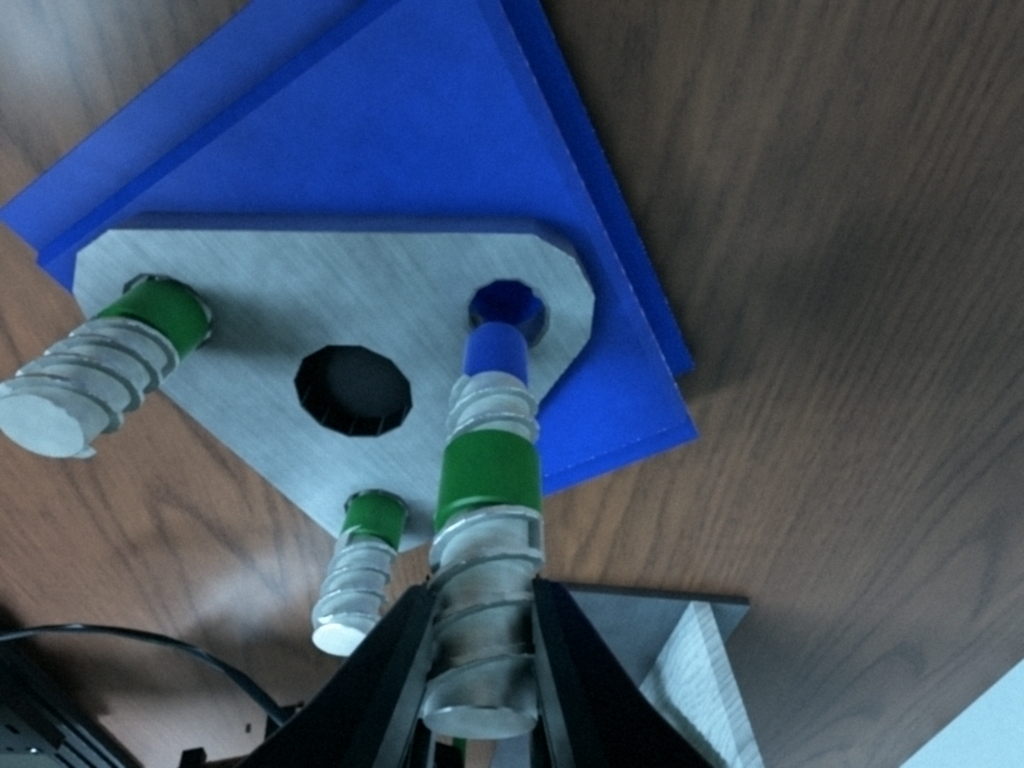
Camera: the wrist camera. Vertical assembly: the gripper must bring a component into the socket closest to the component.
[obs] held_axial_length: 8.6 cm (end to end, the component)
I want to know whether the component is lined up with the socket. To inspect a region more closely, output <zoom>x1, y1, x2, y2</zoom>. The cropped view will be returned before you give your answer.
<zoom>330, 280, 650, 600</zoom>
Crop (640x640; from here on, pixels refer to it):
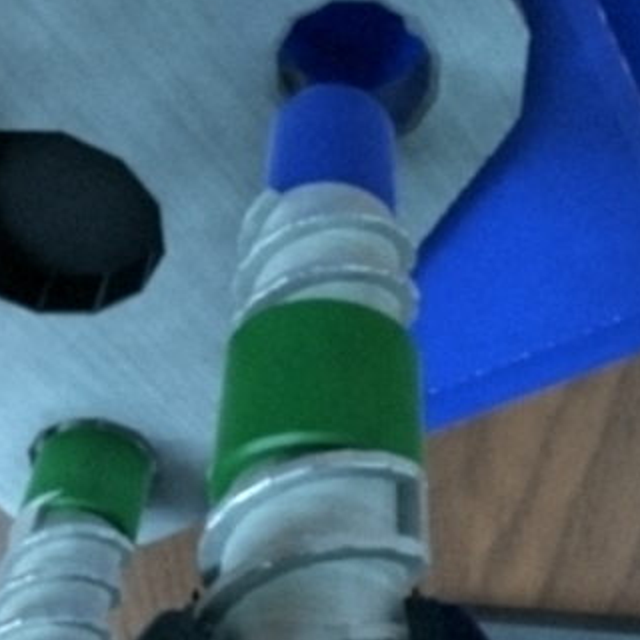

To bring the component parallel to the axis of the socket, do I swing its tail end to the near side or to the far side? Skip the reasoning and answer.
near side

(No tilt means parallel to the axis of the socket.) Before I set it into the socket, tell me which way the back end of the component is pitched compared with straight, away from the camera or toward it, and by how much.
Away from the camera by 8°

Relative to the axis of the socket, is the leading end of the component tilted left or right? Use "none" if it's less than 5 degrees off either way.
none

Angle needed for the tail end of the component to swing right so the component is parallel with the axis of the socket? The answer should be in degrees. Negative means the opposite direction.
0

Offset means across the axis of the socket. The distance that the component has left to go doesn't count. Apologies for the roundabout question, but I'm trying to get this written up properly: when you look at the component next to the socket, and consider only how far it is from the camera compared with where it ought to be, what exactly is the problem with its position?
It's too far from the camera

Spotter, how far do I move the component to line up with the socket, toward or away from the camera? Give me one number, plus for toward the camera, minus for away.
+2.7 mm
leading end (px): (333, 122)
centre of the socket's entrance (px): (353, 76)
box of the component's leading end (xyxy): [278, 78, 388, 163]
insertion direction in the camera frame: [0.00, -0.58, 0.81]
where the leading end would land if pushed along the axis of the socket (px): (334, 93)
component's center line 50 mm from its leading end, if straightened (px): (320, 406)
